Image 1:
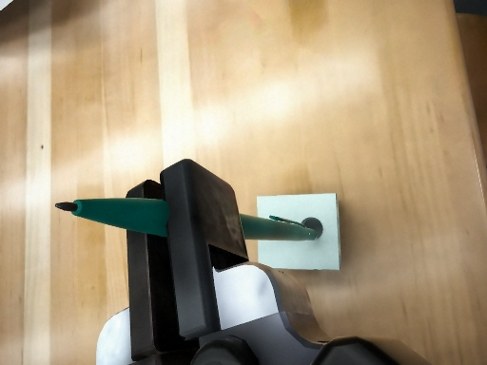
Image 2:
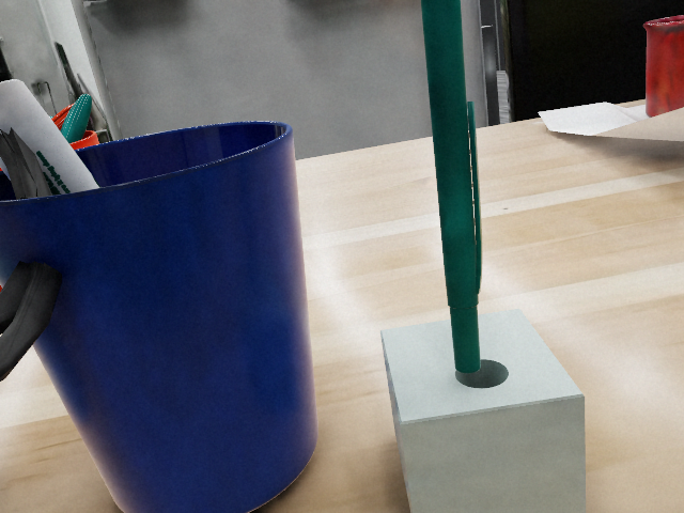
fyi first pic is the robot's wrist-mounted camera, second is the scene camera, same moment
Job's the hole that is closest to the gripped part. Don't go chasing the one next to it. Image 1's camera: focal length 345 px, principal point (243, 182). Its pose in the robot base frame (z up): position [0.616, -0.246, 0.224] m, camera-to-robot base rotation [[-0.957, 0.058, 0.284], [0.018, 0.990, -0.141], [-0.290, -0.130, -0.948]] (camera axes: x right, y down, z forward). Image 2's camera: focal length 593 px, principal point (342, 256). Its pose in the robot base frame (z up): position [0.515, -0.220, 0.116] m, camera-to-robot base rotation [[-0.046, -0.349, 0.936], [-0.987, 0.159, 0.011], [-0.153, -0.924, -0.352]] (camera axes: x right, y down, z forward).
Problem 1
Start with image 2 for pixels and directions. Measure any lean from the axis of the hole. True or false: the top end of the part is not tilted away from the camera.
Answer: False
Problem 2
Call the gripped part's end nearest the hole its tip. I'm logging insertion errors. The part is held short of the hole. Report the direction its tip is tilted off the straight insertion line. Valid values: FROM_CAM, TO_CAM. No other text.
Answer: TO_CAM
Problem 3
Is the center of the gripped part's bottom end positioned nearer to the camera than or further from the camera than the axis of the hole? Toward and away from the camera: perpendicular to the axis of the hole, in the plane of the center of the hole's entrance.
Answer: Nearer
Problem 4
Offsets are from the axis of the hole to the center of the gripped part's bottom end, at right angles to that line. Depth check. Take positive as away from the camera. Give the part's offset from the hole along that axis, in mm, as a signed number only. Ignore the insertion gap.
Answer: -0.8
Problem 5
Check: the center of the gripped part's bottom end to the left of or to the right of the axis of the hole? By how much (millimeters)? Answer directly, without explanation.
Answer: 3.0 mm left
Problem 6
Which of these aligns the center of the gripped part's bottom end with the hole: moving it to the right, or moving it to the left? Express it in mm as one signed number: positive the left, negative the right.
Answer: -3.0
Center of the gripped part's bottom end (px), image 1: (311, 234)
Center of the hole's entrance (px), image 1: (311, 228)
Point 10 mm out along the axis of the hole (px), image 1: (309, 228)
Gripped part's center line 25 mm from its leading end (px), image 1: (296, 232)
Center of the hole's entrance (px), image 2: (481, 373)
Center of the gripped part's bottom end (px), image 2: (468, 369)
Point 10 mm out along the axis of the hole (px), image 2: (478, 336)
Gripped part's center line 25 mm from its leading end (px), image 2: (460, 266)
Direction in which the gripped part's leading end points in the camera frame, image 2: [0.11, 0.97, 0.20]
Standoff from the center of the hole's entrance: 1.8 mm
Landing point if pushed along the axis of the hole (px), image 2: (468, 375)
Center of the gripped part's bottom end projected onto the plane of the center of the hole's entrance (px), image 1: (311, 234)
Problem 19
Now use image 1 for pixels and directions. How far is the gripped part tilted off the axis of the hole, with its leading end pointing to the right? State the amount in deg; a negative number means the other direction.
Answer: 9
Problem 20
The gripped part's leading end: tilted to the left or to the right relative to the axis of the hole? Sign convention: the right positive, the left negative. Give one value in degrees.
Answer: 9
